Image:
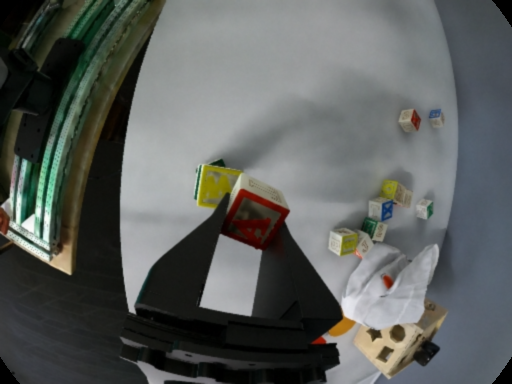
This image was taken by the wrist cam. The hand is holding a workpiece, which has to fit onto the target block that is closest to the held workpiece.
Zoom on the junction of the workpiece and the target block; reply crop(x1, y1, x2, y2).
crop(170, 120, 310, 260)
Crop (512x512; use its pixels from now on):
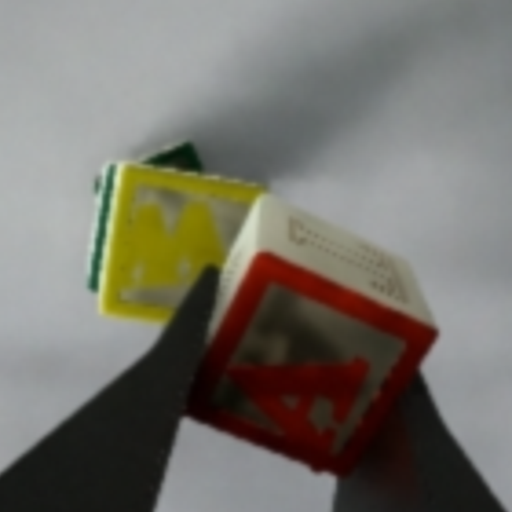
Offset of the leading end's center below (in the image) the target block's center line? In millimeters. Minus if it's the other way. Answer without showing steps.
7
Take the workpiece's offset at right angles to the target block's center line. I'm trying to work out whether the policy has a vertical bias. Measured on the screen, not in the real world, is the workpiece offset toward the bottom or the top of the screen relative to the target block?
Bottom
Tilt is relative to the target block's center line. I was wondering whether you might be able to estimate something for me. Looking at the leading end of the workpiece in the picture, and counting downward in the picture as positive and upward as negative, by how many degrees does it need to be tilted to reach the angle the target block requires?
+12°
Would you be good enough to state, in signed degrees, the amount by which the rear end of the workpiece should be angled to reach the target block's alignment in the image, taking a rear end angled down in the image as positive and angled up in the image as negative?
-12°
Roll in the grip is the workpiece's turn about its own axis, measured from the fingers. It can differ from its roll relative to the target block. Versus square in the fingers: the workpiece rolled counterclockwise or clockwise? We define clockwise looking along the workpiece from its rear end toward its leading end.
clockwise
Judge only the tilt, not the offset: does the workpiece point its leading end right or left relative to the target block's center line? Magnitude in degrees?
right, 13°
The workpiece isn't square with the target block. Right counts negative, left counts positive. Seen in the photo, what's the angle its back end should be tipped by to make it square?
-13°
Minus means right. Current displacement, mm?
-19 mm
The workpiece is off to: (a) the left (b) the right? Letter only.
b
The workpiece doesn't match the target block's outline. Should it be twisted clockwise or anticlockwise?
anticlockwise
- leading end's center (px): (300, 294)
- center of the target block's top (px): (185, 251)
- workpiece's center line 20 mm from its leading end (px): (304, 344)
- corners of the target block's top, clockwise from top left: (121, 162), (272, 187), (247, 335), (98, 316)
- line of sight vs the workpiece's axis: 23°
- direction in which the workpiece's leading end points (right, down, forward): [-0.05, -0.36, 0.93]
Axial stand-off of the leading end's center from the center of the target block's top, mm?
Hard to tell when looking along the axis: roughly 5 to 21 mm. A look from the side would settle it.
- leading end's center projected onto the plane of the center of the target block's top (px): (282, 282)
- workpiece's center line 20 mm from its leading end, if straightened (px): (333, 318)
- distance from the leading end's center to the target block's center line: 21 mm
